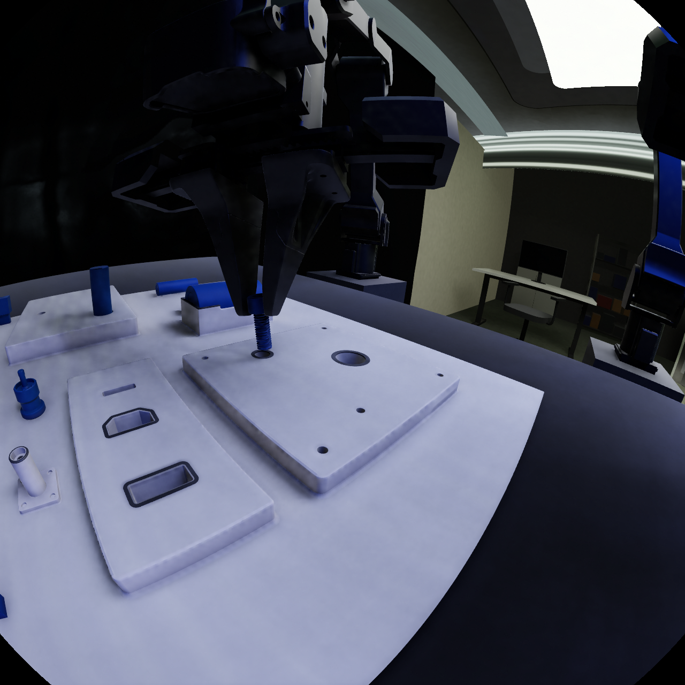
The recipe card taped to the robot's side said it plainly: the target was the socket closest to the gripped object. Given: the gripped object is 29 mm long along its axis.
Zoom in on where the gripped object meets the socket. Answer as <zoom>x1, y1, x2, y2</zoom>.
<zoom>220, 290, 320, 390</zoom>
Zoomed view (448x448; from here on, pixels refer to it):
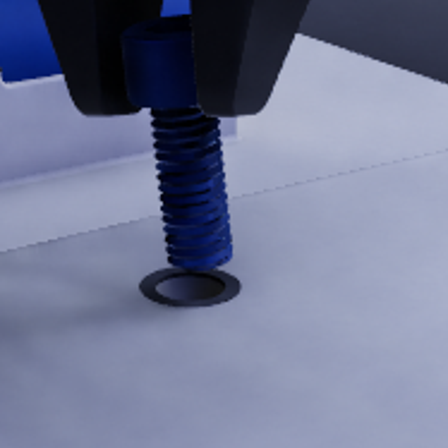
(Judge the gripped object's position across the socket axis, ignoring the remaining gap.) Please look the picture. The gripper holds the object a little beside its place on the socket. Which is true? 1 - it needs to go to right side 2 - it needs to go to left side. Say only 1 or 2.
2
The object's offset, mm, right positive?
1.3 mm
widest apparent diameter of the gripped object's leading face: 67 px
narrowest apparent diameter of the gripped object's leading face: 25 px
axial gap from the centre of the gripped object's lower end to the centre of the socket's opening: 5.1 mm
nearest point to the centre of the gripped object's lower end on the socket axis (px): (190, 247)
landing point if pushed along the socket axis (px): (200, 297)
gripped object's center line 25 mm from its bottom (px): (178, 55)
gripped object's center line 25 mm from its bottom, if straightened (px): (204, 55)
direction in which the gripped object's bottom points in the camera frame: [0.02, 0.93, 0.37]
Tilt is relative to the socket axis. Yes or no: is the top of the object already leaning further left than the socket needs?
yes
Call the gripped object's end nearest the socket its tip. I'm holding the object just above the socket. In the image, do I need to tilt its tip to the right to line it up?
No
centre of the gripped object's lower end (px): (200, 258)
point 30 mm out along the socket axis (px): (194, 48)
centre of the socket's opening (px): (190, 286)
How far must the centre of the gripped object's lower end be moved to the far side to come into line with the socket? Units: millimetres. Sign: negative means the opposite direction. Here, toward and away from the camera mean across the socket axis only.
3.5
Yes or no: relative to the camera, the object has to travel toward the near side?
No
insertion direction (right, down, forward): [-0.10, 0.93, 0.35]
